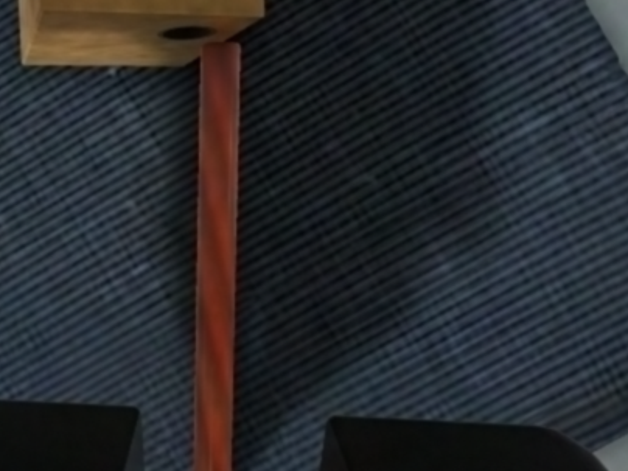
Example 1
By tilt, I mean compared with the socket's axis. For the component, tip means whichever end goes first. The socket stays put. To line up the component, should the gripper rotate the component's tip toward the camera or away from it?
Rotate the tip 5° away from the camera.

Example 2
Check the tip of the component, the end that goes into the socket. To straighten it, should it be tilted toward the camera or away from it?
Away from it

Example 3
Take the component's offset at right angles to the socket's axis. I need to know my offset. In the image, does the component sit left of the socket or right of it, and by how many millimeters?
Right of it, 6.9 mm

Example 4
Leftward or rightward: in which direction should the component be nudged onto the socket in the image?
Leftward

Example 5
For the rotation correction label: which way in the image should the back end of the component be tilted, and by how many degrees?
Right, 4°

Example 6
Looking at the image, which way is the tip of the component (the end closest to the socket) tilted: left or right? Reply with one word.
right
